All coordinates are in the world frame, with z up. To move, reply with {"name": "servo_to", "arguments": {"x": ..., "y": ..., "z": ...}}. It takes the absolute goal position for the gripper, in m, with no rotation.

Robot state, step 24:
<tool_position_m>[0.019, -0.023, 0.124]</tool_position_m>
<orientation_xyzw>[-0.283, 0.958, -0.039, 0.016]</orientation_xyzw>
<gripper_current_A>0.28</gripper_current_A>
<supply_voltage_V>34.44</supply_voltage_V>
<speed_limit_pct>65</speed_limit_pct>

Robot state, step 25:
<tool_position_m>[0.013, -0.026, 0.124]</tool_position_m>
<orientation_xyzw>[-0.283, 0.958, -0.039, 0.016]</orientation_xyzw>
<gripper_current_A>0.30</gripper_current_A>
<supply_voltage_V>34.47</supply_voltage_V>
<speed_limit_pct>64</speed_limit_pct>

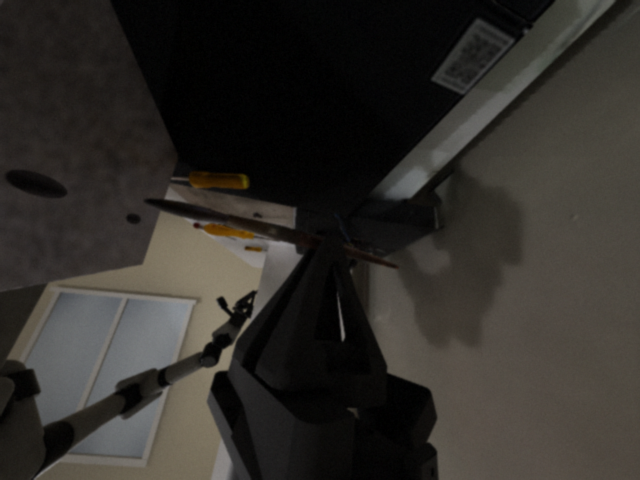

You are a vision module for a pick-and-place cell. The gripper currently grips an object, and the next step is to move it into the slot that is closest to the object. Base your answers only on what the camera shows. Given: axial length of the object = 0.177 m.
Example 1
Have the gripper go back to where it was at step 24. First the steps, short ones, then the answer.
Now at [0.013, -0.026, 0.124]
Move by [0.006, 0.003, 0.000]
x: 0.013 + 0.006 = 0.019
y: -0.026 + 0.003 = -0.023
z: 0.124 + 0.000 = 0.124
Answer: {"name": "servo_to", "arguments": {"x": 0.019, "y": -0.023, "z": 0.124}}
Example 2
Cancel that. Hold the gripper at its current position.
{"name": "servo_to", "arguments": {"x": 0.013, "y": -0.026, "z": 0.124}}
